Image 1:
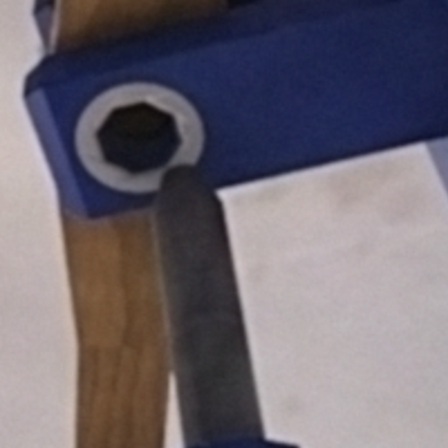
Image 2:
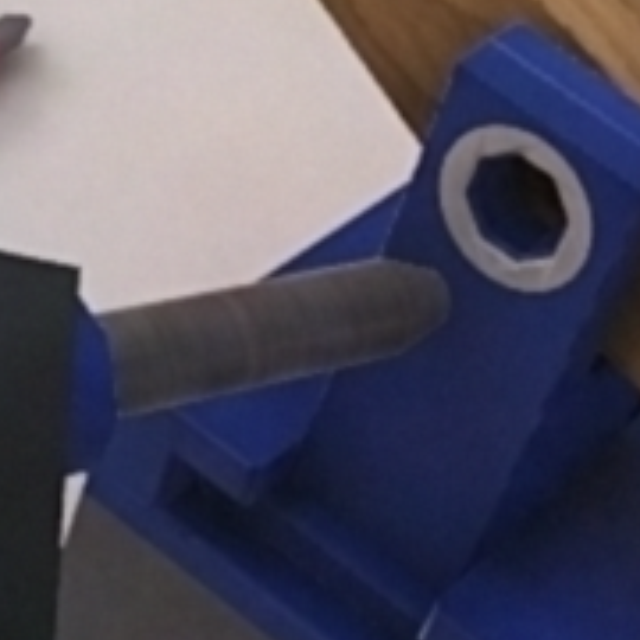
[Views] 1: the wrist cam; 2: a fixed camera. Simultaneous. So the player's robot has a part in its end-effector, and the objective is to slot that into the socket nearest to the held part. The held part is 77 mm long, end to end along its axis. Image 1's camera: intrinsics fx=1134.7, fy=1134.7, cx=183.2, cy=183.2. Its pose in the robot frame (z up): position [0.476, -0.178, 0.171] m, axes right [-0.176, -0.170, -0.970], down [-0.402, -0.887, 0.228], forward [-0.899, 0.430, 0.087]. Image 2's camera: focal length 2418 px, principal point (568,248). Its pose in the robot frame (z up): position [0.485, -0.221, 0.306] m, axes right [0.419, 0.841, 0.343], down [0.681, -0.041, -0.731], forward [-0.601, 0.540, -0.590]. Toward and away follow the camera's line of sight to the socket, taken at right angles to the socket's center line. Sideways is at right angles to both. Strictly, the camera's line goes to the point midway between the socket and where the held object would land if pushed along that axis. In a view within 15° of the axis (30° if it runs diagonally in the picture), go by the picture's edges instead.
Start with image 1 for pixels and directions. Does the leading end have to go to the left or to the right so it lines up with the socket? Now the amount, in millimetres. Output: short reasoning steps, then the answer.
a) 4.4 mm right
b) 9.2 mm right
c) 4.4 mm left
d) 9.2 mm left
Leading end at (181,174), socket at (139,139)
Gap along the axis ≈ 9.9 mm
Pushed straight in, it lands at (176,128)
Its miss has a component of 37.7 px to the right
Scale that way ≈ 8.48 px/mm
Offset = 37.7 / 8.48 = 4.4 mm
So: c
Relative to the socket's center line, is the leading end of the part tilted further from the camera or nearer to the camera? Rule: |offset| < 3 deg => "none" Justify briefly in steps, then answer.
Leading end at (181,174)
30 mm back along its center line: (221,426)
If it were straight, that would be at (204,359)
The difference has a component of 83.8 px further from the camera
At about 7.9 px/mm, that's 83.8 / 7.9 = 10.6 mm
Its tail end leans asin(10.6 / 30) = 21° that way, so its leading end points nearer to the camera
So: nearer
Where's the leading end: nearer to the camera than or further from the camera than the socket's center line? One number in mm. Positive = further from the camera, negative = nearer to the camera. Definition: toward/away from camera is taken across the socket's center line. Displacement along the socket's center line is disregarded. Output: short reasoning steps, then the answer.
Image 1: leading end at (181,174), socket at (139,139)
Image 2: leading end at (435,296), socket at (515,208)
Let g be the gap along the axis, d the offset away from image 1's camera, and s the offset to the right in image 1
s ≈ 4.4 mm
In image 1 it looks 4.2 mm out along the axis: 0.52 g + 0.85 d - 0.03 s = 4.2
In image 2 it looks 2.0 mm across the axis (down is positive): -0.97 d + 0.25 s = 2.0
Solving: g = 9.8 mm, d = -0.9 mm
So: -0.9
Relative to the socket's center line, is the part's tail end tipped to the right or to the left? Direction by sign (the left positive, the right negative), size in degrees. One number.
-2
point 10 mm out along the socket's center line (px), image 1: (142,186)
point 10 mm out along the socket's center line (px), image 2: (449,255)
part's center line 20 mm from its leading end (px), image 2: (231,339)
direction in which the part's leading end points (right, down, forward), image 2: [0.75, -0.15, 0.64]
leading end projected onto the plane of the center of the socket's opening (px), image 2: (499,249)
